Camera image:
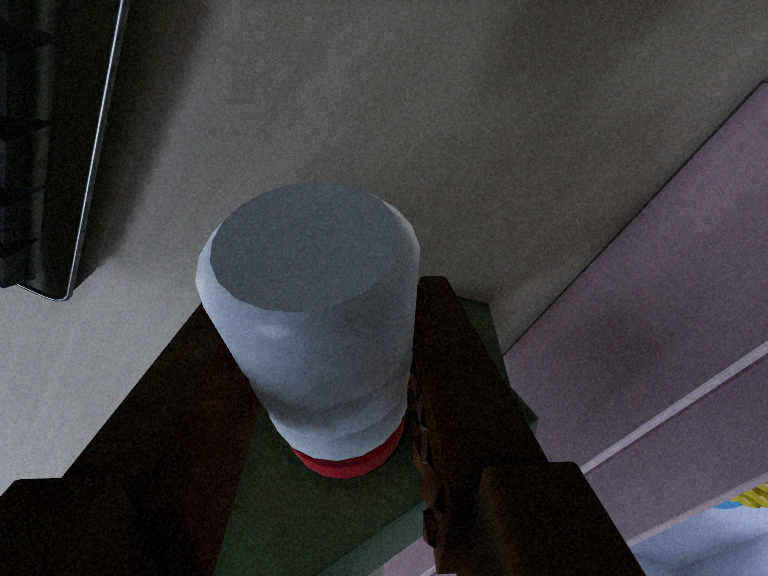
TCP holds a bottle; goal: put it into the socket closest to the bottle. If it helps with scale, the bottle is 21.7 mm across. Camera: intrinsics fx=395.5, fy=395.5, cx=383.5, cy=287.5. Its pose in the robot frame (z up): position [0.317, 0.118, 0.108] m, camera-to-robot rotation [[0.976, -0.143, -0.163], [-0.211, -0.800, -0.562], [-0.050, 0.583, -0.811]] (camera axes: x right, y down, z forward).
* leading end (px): [346, 417]
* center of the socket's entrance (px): [352, 412]
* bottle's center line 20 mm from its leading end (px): [334, 362]
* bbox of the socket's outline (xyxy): [295, 358, 411, 477]
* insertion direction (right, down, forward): [0.22, 0.61, 0.76]
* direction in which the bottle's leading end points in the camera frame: [0.02, 0.64, 0.76]
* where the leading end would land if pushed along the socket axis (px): [354, 426]
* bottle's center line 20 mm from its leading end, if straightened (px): [306, 367]
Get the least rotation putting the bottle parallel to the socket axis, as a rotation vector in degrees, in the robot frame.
[2, -3, 11]
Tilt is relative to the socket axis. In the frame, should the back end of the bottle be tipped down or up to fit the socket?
down
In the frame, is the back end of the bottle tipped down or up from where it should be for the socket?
up
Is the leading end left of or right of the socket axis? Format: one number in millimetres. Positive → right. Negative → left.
0.5
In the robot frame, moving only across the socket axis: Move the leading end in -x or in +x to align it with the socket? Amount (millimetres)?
0.4 mm -x
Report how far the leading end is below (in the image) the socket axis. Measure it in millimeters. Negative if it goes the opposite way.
2.8
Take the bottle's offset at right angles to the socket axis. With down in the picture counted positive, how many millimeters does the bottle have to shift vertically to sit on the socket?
-2.8 mm
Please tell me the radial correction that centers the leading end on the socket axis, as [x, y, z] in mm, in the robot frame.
[-0.4, 0.8, -2.7]
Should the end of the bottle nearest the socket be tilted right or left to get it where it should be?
right
